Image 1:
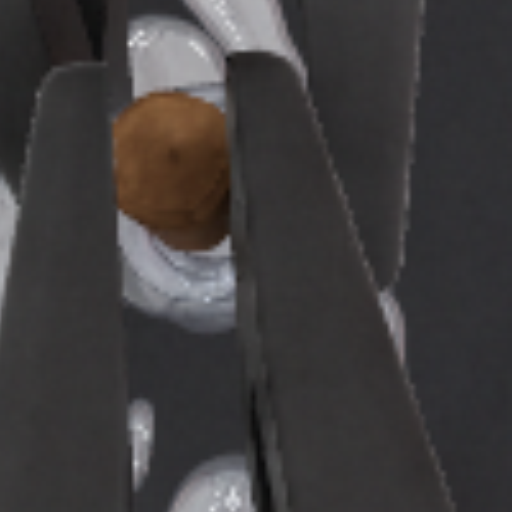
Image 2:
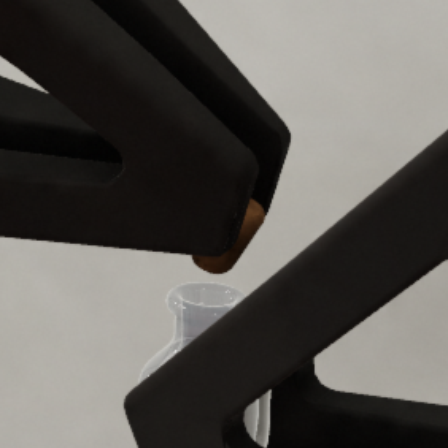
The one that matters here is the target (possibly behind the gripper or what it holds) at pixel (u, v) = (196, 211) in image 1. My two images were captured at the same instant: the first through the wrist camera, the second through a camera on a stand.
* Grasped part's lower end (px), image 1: [196, 210]
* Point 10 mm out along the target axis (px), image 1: [171, 218]
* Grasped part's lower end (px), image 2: [209, 264]
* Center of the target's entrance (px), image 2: [208, 295]
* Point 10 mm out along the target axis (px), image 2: [212, 221]
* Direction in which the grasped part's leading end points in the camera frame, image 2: [-0.26, 0.89, 0.37]
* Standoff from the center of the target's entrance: 4.3 mm
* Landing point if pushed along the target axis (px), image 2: [207, 296]
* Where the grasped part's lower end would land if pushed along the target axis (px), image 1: [206, 207]

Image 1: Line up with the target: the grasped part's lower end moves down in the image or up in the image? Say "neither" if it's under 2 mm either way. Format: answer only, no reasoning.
neither

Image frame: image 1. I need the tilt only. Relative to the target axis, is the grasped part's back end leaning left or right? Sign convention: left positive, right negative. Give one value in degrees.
+2.1

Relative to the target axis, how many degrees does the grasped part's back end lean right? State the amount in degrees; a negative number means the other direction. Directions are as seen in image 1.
-2.1

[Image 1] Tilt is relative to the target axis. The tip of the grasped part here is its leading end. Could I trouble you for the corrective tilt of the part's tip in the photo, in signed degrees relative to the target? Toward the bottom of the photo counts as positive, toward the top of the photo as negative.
-18.0°

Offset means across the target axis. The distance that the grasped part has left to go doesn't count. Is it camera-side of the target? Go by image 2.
Yes.

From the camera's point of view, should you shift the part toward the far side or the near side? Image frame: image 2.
The far side
